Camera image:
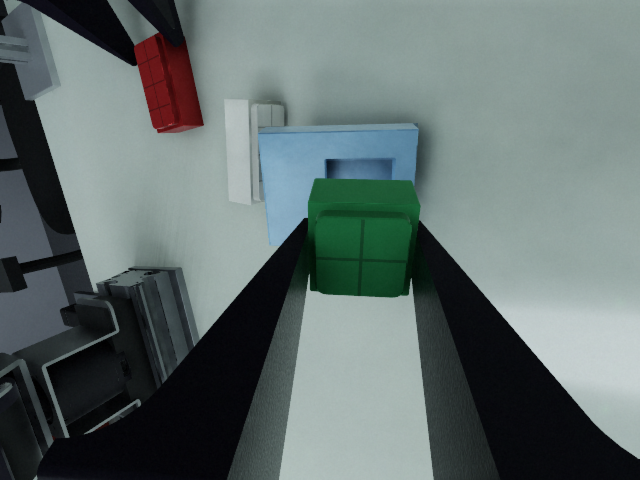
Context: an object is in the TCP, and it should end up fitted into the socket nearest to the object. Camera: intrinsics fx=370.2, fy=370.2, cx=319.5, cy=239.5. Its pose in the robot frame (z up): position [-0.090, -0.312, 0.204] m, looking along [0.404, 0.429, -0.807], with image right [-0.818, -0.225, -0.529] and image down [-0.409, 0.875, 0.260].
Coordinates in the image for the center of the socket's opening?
(359, 192)
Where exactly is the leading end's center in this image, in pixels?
(360, 223)
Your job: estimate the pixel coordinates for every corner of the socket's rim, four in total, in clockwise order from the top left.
(324, 159), (396, 157), (392, 224), (326, 224)
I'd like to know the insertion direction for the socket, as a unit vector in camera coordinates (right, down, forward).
[0.07, -0.42, 0.90]
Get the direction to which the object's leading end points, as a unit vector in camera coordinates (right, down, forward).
[0.09, -0.48, 0.87]
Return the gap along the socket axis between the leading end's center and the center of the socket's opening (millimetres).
63.3 mm
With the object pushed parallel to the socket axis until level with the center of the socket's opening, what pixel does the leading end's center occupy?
(357, 174)
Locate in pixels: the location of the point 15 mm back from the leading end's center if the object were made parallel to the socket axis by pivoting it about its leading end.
(361, 241)
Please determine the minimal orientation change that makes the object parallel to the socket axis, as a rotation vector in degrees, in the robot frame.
[4, 0, 2]
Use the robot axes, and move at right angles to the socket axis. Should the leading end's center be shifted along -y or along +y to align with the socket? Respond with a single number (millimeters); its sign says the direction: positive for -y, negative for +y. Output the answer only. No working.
-8.9
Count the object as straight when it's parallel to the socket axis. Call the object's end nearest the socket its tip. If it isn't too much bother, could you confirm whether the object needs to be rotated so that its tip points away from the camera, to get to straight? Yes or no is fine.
Yes
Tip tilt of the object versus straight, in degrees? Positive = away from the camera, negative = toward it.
-4°
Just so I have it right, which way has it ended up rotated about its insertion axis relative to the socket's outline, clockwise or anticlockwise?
Clockwise
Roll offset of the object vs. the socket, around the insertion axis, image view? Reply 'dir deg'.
cw 2
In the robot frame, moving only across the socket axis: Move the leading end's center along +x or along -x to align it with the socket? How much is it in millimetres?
-x, 3.1 mm
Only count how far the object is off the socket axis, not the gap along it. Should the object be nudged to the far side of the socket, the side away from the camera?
Yes
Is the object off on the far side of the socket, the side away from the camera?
No
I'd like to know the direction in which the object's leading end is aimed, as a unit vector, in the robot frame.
[0.48, -0.07, -0.88]
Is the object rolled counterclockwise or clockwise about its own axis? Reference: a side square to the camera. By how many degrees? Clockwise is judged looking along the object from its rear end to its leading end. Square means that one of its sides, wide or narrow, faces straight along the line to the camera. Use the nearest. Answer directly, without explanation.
clockwise, 3 degrees
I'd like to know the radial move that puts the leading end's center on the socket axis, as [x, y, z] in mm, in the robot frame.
[-3.1, 8.9, -1.7]
